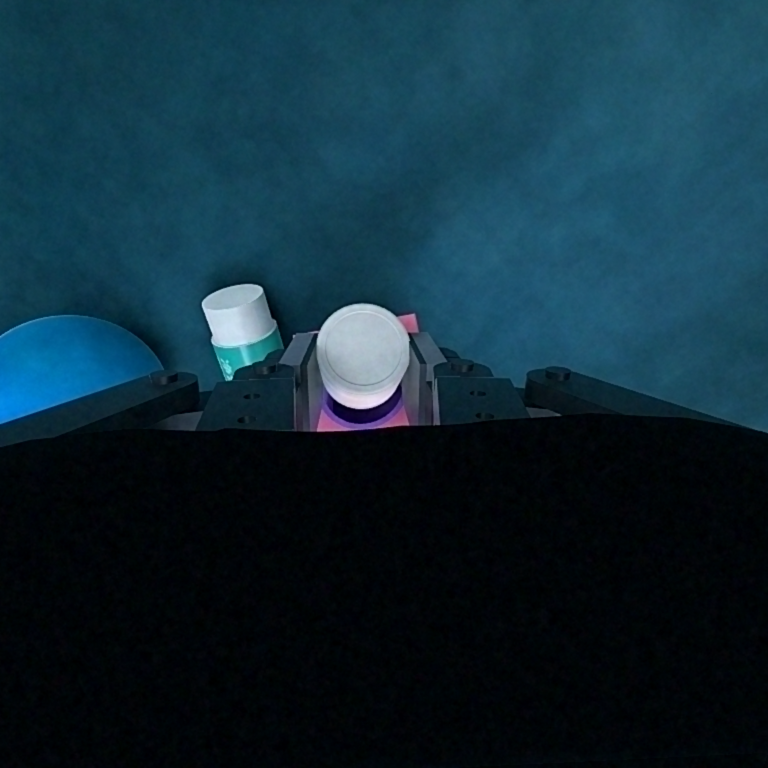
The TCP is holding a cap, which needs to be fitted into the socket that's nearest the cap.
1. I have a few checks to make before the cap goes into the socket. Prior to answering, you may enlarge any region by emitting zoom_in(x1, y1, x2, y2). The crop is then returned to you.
zoom_in(280, 280, 470, 470)
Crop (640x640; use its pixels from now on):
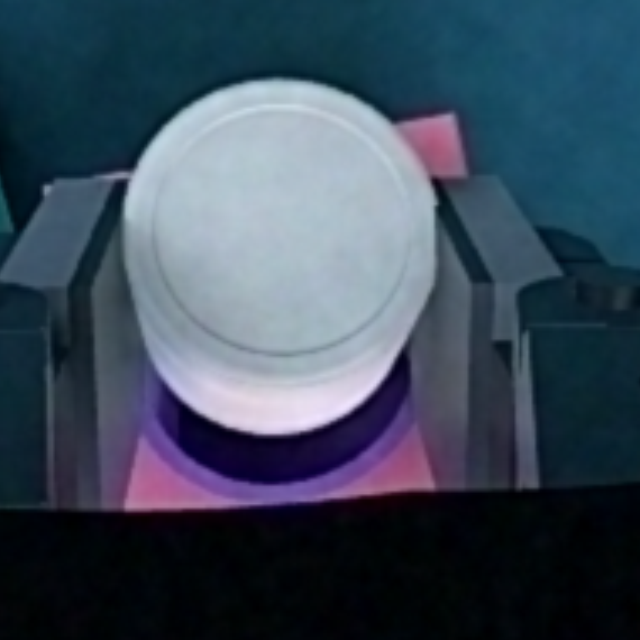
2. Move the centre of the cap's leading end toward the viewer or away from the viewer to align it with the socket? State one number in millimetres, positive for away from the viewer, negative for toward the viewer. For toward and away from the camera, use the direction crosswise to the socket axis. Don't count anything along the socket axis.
-3.6
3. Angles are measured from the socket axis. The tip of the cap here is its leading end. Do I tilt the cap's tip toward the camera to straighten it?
Yes.
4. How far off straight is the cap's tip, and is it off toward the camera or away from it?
17°, away from the camera
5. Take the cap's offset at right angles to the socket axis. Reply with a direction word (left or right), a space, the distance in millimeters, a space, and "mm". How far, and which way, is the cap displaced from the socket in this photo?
right 1.2 mm
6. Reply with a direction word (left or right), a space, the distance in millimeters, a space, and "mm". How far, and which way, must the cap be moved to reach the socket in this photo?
left 1.2 mm
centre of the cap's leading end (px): [273, 301]
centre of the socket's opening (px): [279, 356]
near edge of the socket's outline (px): [320, 476]
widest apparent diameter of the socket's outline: 273 px
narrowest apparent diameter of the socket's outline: 243 px
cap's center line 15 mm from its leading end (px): [278, 262]
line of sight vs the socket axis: 26°
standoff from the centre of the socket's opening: 4.1 mm
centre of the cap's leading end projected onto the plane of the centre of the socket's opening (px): [279, 320]
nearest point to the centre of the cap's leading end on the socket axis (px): [272, 338]
